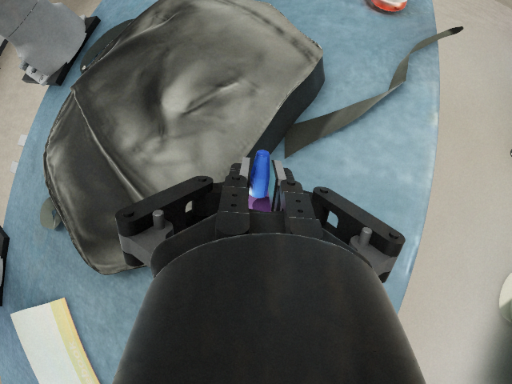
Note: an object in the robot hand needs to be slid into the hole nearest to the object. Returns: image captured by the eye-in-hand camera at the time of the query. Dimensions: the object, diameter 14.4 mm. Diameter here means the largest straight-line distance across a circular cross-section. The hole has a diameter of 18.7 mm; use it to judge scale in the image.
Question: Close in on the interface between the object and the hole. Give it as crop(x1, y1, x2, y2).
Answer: crop(200, 120, 310, 230)
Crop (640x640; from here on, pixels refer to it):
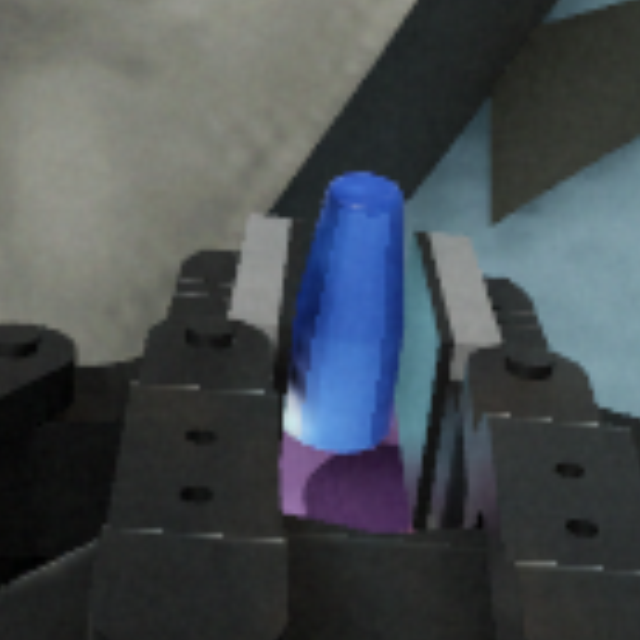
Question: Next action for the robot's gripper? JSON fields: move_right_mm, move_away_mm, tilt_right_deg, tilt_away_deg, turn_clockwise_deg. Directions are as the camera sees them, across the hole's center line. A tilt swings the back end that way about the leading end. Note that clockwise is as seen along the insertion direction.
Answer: {"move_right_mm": 2.9, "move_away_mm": -0.4, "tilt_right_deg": -16, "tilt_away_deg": -2, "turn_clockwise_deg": 0}
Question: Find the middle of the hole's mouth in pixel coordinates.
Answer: [372, 489]
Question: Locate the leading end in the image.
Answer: [335, 419]
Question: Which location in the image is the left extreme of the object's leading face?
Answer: [279, 418]
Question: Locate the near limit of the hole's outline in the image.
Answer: [382, 538]
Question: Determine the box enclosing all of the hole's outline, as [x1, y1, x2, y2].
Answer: [302, 442, 442, 540]
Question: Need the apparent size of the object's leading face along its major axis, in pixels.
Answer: 113 px
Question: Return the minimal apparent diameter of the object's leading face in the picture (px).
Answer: 66 px
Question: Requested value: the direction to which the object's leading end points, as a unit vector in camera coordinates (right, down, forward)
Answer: [-0.10, 0.80, 0.59]
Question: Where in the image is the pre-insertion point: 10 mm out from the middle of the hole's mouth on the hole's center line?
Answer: [361, 433]
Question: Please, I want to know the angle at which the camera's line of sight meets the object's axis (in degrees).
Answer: 54°
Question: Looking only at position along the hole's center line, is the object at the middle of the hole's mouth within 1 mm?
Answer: No
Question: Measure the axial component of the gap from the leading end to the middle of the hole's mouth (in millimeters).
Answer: 12.7 mm
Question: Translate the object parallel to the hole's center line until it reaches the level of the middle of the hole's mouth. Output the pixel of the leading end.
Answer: [350, 491]
